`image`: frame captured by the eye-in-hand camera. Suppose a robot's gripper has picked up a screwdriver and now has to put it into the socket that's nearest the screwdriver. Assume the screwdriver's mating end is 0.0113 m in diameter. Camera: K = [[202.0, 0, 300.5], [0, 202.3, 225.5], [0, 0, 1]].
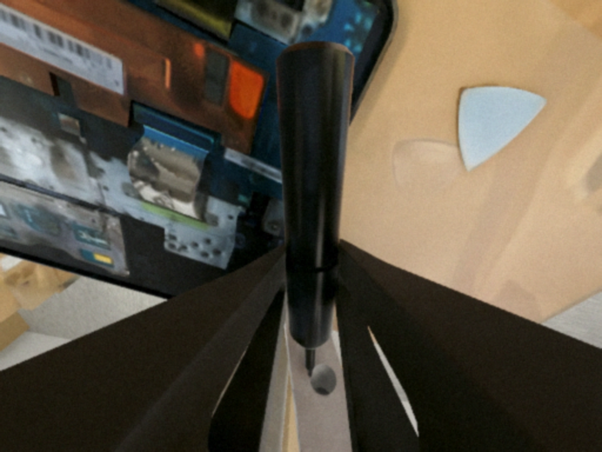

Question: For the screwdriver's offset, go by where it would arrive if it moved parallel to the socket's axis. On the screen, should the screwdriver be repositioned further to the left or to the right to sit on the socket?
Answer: It should be repositioned further to the right.
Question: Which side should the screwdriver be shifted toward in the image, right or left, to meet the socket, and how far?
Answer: Right, 6.8 mm
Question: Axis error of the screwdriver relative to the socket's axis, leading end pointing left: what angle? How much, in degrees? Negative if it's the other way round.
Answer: -1
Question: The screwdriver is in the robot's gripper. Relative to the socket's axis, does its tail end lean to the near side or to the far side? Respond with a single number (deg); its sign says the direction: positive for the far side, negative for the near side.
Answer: 7
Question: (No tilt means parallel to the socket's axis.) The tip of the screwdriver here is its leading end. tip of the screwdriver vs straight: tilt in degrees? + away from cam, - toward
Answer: -7°
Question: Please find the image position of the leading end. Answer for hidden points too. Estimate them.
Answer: (309, 376)
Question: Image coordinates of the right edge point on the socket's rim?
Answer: (336, 381)
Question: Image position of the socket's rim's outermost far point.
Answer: (323, 364)
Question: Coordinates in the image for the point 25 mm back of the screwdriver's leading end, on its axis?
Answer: (310, 345)
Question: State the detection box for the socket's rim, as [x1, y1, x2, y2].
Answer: [309, 363, 336, 395]
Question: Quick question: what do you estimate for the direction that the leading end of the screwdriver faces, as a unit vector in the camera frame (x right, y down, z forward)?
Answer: [0.01, 0.90, 0.44]
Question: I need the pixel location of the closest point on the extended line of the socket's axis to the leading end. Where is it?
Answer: (323, 377)
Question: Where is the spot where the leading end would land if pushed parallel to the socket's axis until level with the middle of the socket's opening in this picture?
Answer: (309, 378)
